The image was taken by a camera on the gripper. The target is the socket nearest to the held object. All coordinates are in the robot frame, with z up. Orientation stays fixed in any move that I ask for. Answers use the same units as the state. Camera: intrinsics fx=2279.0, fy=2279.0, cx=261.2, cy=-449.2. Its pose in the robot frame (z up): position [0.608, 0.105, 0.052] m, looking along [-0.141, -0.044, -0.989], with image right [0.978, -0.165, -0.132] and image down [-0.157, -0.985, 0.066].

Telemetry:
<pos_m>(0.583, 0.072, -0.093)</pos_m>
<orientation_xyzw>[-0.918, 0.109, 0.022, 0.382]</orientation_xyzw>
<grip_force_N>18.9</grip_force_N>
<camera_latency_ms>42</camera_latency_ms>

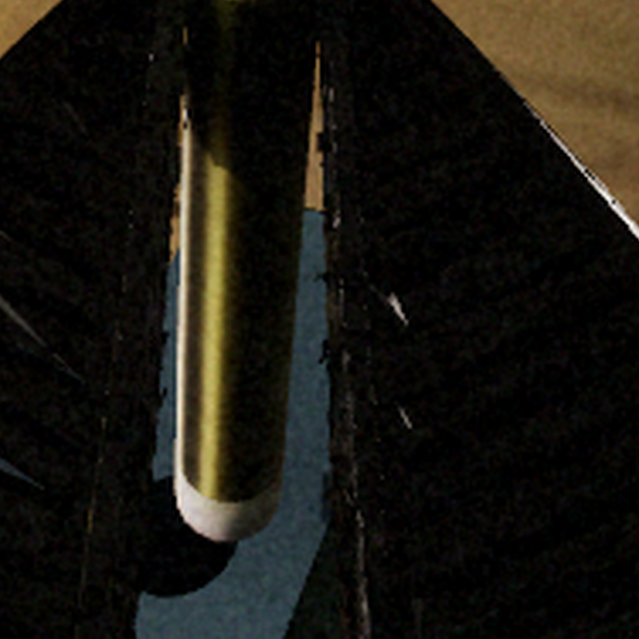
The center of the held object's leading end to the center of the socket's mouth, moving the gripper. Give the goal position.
(0.578, 0.068, -0.096)
